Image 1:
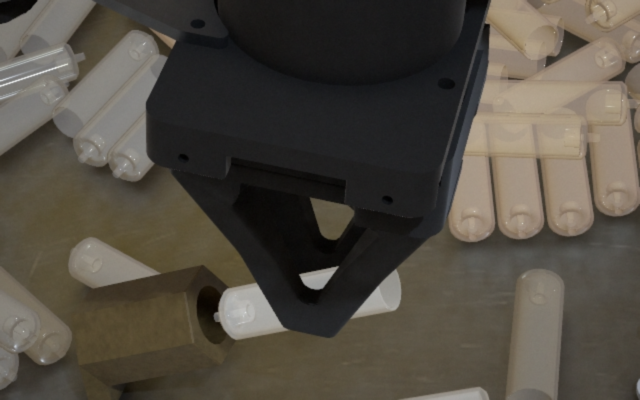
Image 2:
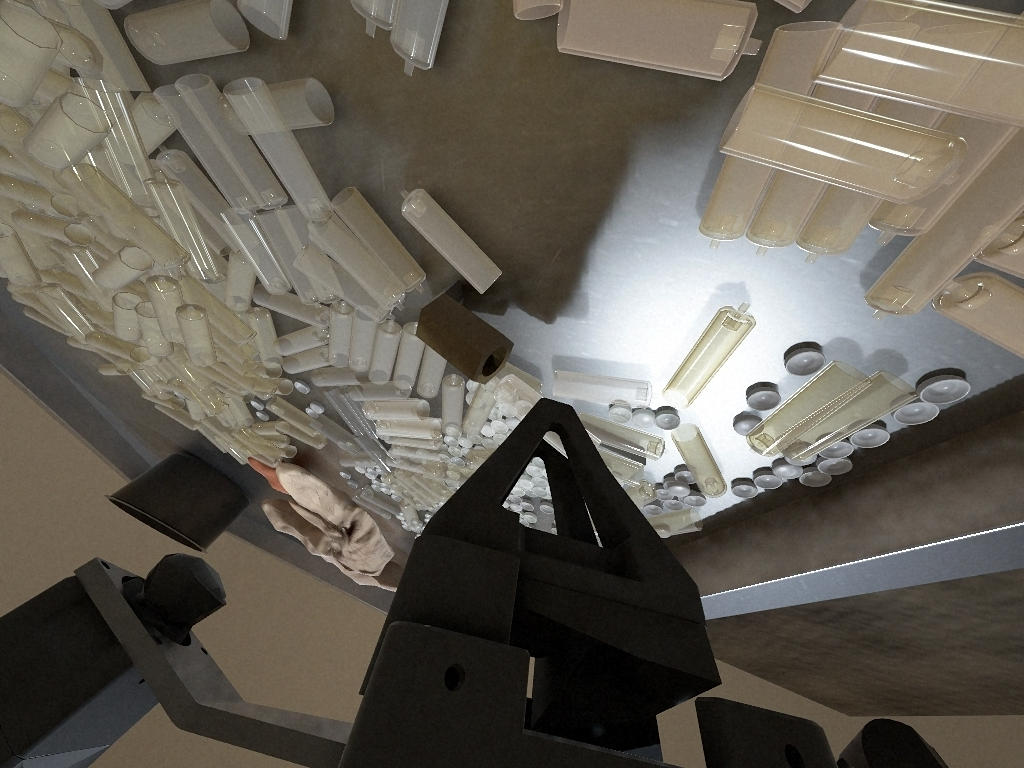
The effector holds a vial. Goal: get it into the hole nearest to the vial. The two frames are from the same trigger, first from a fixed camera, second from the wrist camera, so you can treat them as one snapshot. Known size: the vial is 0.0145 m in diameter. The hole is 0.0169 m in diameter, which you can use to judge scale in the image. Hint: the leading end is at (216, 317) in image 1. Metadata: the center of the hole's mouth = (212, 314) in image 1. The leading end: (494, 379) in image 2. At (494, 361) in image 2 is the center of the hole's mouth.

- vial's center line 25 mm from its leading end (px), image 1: (294, 302)
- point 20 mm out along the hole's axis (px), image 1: (273, 302)
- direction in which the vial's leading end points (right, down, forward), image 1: [-0.87, 0.19, 0.45]
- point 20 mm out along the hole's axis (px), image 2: (527, 386)
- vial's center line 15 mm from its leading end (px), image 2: (519, 398)
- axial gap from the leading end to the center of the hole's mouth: 5 mm
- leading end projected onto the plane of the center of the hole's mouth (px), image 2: (487, 373)
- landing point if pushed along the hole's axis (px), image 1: (201, 320)
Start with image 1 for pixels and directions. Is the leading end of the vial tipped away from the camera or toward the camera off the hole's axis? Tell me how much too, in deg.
0°
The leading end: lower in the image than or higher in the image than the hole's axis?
lower
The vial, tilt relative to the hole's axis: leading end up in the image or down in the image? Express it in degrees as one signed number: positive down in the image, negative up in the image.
0
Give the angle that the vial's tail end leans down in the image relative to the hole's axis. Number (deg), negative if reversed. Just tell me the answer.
0
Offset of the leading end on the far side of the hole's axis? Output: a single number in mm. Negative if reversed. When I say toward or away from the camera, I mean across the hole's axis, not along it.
-7
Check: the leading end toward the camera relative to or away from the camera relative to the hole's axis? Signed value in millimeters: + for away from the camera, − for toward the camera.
-7
